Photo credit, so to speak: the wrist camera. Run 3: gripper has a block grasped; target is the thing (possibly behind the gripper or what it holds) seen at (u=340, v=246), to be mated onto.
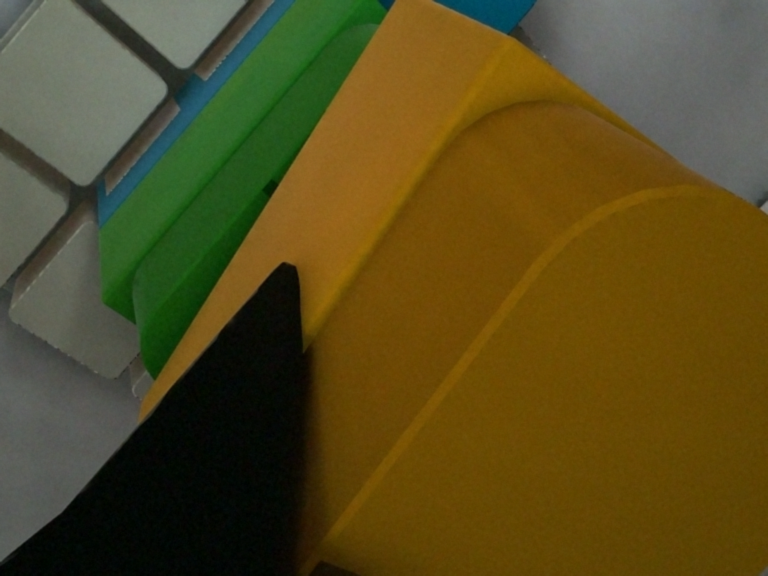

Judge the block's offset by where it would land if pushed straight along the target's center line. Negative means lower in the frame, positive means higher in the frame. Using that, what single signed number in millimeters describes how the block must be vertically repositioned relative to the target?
+0.9 mm
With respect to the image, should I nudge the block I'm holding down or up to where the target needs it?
up
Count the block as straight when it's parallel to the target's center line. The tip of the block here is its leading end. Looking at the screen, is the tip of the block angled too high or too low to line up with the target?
Too high
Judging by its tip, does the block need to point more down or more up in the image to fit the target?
down
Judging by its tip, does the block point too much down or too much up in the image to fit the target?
up
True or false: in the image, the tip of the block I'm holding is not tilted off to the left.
True
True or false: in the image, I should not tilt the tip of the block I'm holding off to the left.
False
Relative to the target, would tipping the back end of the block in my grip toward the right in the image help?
Yes
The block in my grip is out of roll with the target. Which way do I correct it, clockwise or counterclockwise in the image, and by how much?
Clockwise, by 11°.
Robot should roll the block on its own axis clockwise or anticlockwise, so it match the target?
clockwise
